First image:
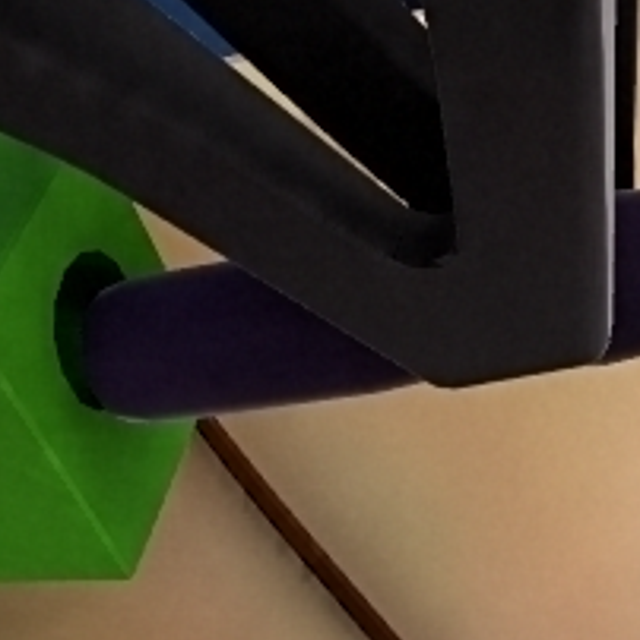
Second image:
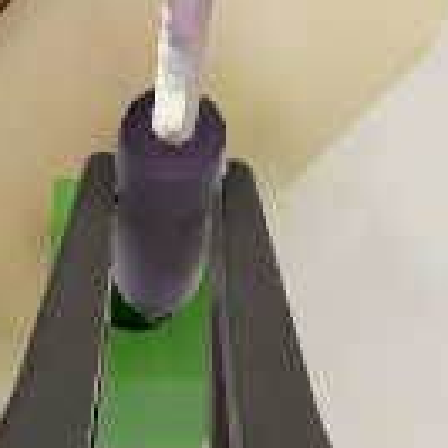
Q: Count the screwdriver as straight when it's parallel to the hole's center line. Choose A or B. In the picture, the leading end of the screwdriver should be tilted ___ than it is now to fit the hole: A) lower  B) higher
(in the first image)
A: B

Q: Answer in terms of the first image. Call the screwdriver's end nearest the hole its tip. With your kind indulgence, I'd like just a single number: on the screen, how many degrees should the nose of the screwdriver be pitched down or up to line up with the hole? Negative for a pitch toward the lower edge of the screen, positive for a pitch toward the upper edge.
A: +4°

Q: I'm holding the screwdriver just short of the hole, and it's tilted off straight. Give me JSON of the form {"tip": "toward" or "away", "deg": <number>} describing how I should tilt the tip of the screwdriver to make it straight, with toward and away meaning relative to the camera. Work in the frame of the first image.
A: {"tip": "toward", "deg": 3}

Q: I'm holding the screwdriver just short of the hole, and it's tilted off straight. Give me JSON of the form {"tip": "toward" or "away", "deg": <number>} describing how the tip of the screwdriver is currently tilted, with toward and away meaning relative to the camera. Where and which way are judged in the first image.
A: {"tip": "away", "deg": 3}

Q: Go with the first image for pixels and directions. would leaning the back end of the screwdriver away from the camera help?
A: yes

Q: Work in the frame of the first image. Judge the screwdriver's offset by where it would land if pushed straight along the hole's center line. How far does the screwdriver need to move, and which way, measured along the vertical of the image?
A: 2.2 mm toward the top

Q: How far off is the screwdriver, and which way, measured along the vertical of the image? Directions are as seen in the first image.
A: 2.2 mm toward the bottom

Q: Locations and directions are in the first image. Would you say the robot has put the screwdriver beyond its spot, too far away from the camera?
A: No
